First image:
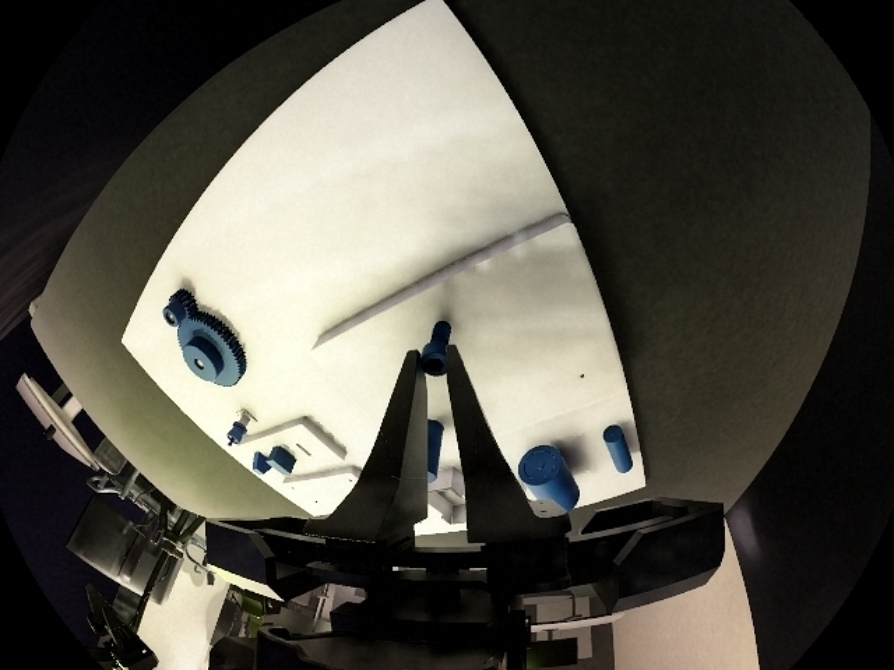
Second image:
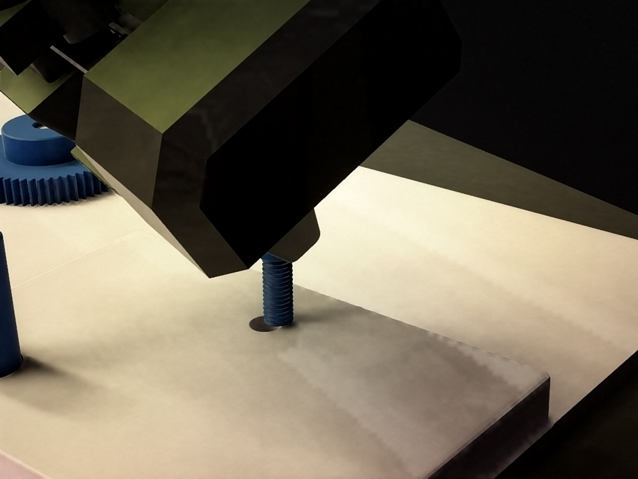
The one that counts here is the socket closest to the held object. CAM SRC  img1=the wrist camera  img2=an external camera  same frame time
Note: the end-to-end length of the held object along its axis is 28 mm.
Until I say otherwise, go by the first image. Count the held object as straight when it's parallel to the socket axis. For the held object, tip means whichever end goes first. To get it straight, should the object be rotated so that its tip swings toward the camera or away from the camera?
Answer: Toward the camera
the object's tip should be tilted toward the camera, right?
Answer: yes
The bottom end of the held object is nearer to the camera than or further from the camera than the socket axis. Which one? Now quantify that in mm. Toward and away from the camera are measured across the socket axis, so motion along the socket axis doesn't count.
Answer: 3 mm nearer
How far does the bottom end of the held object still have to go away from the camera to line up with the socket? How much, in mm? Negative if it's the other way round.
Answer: 3
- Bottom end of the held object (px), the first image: (442, 327)
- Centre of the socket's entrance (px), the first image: (441, 332)
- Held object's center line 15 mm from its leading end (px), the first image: (438, 345)
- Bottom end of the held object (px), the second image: (278, 319)
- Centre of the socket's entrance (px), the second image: (266, 323)
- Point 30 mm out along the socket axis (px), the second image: (260, 222)
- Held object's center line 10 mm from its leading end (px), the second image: (277, 286)
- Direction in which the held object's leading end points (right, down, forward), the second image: [0.00, 0.91, 0.40]
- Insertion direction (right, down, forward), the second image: [0.03, 0.91, 0.42]
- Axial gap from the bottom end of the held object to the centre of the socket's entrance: 1 mm
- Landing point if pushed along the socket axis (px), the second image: (278, 321)
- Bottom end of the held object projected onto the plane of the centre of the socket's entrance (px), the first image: (442, 326)
